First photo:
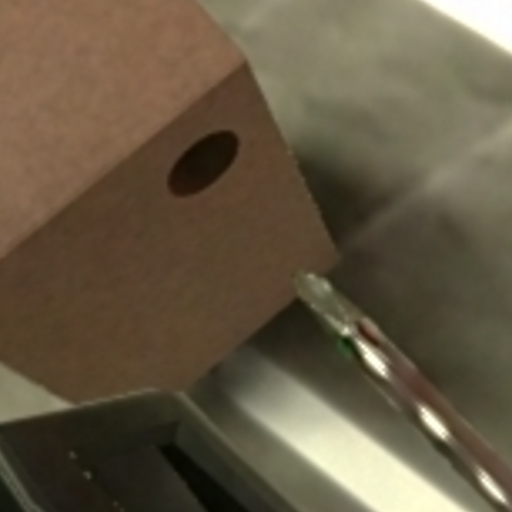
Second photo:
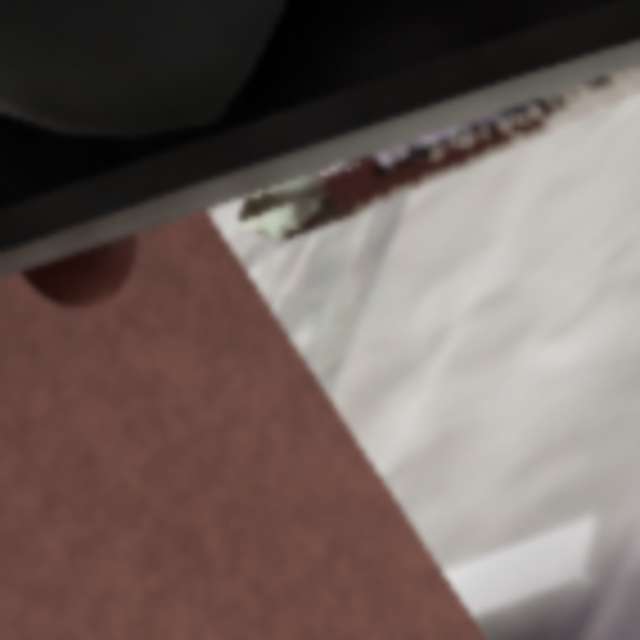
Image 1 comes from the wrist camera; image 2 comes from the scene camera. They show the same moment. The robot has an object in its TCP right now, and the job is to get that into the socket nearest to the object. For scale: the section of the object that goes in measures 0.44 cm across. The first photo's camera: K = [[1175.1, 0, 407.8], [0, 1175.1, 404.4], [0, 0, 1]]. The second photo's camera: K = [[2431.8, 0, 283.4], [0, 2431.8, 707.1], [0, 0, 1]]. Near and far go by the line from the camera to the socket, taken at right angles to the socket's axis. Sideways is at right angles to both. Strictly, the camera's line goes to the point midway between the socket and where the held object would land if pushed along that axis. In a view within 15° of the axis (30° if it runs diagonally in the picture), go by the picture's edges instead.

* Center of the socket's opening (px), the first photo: (203, 164)
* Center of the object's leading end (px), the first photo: (296, 272)
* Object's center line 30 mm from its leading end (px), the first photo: (479, 466)
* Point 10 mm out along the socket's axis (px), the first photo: (258, 227)
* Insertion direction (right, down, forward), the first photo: [-0.64, -0.73, 0.23]
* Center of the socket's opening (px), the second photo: (71, 229)
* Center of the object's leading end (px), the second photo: (245, 219)
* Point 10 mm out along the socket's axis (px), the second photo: (161, 195)
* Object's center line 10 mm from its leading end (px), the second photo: (353, 171)
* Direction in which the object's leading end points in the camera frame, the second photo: [-0.60, 0.10, 0.79]
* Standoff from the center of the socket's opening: 16 mm
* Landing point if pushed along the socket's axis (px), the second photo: (99, 271)
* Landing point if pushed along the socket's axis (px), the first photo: (211, 175)
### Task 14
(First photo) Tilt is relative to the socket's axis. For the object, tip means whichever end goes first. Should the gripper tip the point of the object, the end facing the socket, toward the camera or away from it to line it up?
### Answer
Toward the camera
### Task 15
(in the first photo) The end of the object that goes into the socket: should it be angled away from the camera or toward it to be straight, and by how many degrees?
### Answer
Toward the camera, 2.1°
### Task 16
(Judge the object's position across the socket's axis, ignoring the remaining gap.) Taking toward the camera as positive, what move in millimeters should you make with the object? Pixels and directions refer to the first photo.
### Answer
3 mm
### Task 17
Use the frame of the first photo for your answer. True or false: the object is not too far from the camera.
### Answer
False
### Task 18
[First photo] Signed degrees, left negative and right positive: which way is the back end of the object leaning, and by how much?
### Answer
+2.2°
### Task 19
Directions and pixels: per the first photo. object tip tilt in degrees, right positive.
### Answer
-2.2
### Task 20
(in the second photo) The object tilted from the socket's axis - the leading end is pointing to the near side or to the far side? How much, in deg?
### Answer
Near side, 1.3 degrees
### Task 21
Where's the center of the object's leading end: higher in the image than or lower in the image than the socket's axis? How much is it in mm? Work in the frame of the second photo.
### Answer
Lower, 3 mm
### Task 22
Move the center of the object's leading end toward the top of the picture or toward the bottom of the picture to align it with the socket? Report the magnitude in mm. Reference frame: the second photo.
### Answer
Up, 3 mm
